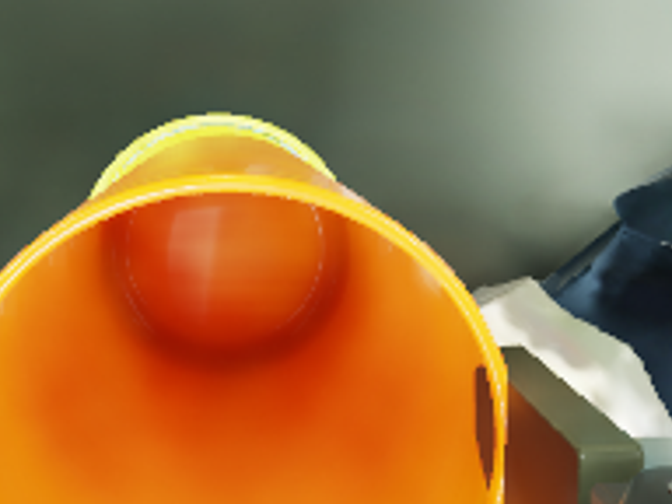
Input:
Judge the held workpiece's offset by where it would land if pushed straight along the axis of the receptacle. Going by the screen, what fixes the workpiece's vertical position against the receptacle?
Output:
Bring it lower

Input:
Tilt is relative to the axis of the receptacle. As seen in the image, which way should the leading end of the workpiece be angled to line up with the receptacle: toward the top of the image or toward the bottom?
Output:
bottom

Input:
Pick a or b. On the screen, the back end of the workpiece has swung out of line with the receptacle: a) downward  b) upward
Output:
a

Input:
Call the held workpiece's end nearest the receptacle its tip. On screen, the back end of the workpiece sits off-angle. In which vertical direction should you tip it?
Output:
Up
